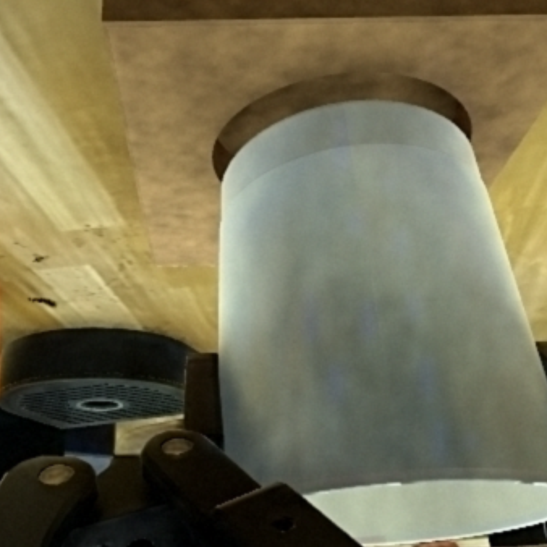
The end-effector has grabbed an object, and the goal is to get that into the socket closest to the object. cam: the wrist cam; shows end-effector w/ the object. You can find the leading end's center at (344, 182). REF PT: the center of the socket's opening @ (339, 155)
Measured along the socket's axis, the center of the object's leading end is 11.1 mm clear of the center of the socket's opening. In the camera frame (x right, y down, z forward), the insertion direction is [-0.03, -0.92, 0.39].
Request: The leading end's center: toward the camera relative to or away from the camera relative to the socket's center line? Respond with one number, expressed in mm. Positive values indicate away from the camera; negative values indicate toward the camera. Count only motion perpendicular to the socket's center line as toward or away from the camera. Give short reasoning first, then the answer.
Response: Leading end at (344, 182), socket at (339, 155)
Gap along the axis ≈ 11.1 mm
Pushed straight in, it lands at (340, 146)
Its miss has a component of 9.1 px toward the camera
Scale that way ≈ 2.04 px/mm
Offset = 9.1 / 2.04 = 4.5 mm
=> -4.5

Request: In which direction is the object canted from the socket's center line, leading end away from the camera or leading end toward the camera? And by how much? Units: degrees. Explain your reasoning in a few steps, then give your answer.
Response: If it were straight, the object would be seen about 60° from end-on
It's seen about 55° from end-on
Its tail end leans 60 - 55 = 5° toward the camera, so its leading end points away from the camera
=> 5° away

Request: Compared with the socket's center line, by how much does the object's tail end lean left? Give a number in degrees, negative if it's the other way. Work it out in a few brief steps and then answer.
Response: Leading end at (344, 182)
50 mm back along its center line: (370, 364)
If it were straight, that would be at (364, 370)
The difference has a component of 6.8 px right
At about 4.47 px/mm, that's 6.8 / 4.47 = 1.5 mm
Its tail end leans asin(1.5 / 50) = 2° that way, so its leading end points left
=> -2
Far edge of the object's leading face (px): (351, 244)
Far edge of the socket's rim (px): (345, 214)
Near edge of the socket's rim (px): (330, 74)
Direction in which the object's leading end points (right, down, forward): [-0.04, -0.88, 0.47]
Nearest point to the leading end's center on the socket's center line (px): (342, 191)
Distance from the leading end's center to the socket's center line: 4.5 mm
